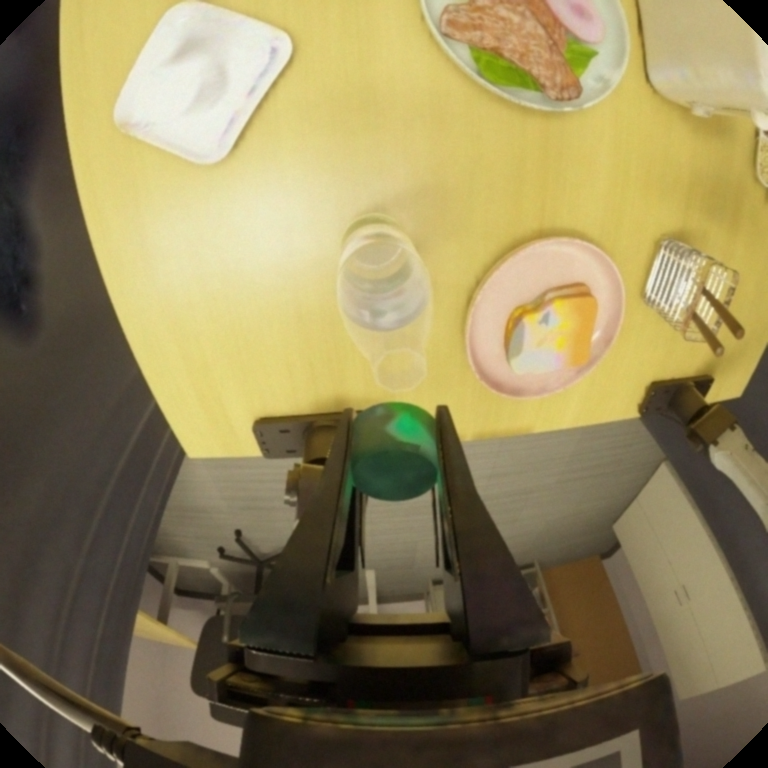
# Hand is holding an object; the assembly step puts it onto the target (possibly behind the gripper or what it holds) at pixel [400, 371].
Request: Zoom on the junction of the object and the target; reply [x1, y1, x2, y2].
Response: [290, 310, 510, 530]
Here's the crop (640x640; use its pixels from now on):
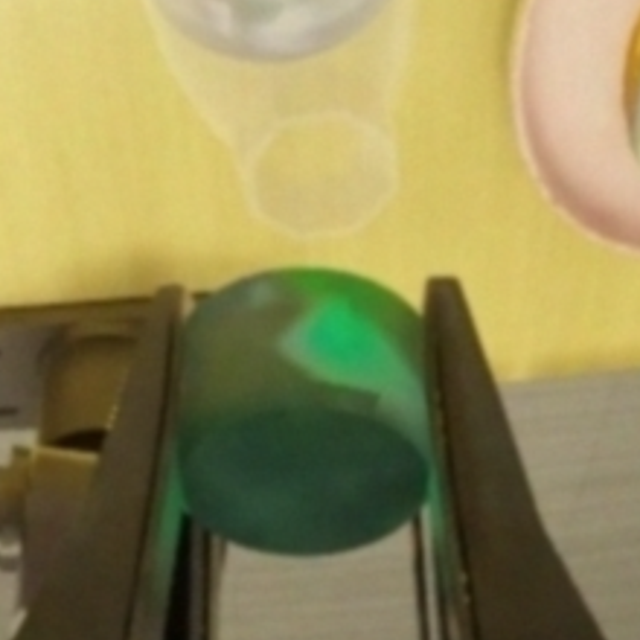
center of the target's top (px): [320, 177]
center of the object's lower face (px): [303, 366]
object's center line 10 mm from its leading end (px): [304, 429]
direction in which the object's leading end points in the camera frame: [0.01, -0.61, 0.79]
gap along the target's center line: 39.7 mm
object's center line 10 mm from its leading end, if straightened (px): [312, 429]
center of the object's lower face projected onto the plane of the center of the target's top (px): [276, 174]
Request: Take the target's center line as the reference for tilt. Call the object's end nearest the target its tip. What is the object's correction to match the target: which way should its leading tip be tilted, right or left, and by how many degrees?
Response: Left, 5 degrees
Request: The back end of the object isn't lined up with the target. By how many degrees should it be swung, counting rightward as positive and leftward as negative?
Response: +5°
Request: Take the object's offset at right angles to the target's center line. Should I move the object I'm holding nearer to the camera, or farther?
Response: I should move it farther.
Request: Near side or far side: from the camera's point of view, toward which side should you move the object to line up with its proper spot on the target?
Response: Far side
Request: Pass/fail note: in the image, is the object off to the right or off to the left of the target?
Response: Off to the left
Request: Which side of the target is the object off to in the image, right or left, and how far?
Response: Left, 6.4 mm
